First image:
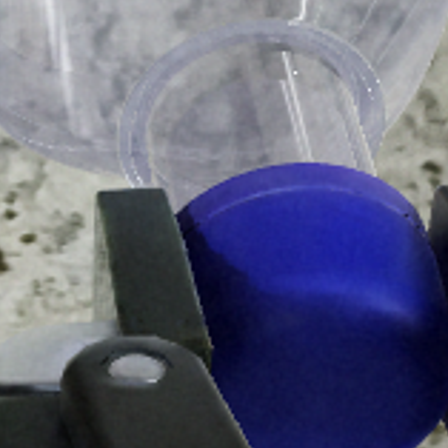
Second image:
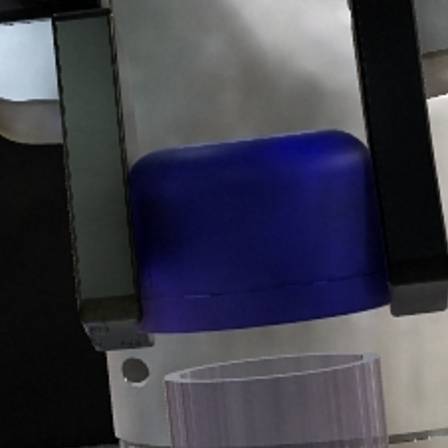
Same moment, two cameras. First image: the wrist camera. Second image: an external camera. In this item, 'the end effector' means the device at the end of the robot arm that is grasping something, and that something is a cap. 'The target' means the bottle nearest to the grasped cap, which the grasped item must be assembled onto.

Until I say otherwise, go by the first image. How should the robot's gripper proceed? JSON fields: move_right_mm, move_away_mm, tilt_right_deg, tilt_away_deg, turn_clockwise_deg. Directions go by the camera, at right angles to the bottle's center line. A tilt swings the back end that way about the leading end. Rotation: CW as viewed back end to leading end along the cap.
{"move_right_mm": -0.3, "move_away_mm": 1.9, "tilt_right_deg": 1, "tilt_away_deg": 0, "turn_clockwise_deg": 0}
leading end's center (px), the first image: (286, 272)
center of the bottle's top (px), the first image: (278, 249)
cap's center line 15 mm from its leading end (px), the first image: (308, 372)
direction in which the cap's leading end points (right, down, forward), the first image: [-0.03, -0.68, 0.73]
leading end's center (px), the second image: (264, 316)
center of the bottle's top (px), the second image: (271, 366)
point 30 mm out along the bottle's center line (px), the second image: (244, 109)
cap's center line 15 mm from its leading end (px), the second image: (249, 188)
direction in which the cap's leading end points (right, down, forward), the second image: [0.12, 0.99, 0.07]
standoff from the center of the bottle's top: 5.8 mm
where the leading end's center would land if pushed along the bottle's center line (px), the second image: (269, 365)
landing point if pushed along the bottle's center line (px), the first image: (277, 236)
